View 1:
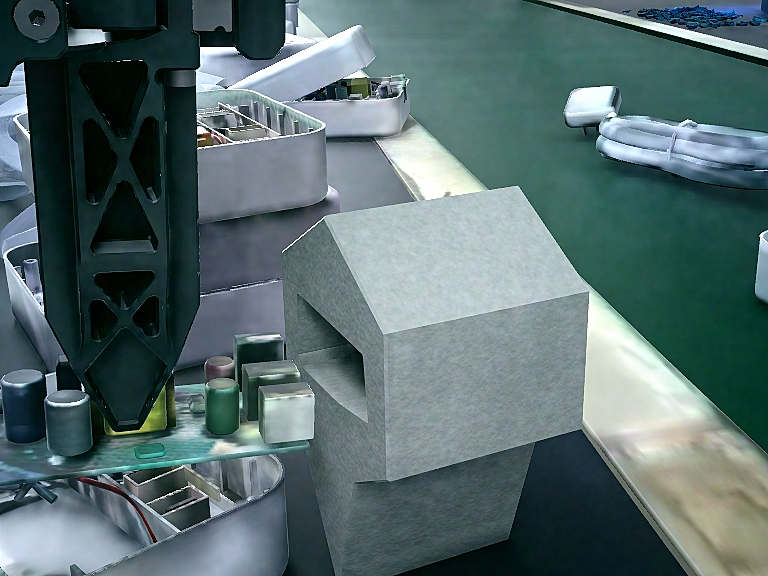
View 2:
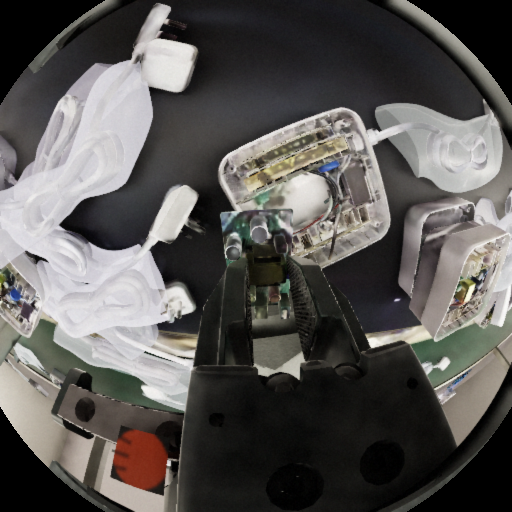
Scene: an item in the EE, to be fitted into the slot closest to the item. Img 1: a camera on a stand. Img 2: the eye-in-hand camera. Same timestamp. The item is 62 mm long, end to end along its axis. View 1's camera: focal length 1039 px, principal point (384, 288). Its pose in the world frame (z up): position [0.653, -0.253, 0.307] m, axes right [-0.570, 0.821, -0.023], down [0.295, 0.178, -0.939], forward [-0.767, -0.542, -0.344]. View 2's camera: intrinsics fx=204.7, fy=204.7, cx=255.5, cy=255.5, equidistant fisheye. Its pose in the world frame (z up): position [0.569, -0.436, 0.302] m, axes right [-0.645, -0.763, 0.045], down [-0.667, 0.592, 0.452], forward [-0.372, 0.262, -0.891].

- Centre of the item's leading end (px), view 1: (296, 389)
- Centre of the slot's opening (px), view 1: (329, 358)
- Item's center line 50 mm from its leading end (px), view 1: (54, 412)
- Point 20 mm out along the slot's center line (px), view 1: (243, 376)
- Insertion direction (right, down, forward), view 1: [0.90, -0.17, 0.41]
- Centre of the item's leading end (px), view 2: (261, 312)
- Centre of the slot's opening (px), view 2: (269, 326)
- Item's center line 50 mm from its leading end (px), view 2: (258, 238)
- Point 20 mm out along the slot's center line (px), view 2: (264, 303)
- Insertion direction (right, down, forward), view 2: [0.19, 0.87, 0.45]
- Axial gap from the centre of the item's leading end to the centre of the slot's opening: 9 mm
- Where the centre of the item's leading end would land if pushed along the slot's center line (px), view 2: (263, 323)
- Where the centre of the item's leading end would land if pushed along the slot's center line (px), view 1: (336, 380)
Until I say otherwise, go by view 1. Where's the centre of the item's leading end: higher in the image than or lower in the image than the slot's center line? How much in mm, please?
Lower, 5 mm
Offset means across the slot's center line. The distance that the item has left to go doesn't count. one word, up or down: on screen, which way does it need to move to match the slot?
up
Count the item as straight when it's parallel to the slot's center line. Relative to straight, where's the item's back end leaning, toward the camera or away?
It's leaning away from the camera.
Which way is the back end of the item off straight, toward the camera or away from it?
Away from the camera, by 6°.
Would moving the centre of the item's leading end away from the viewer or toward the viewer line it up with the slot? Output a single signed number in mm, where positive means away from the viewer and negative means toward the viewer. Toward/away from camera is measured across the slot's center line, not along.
1
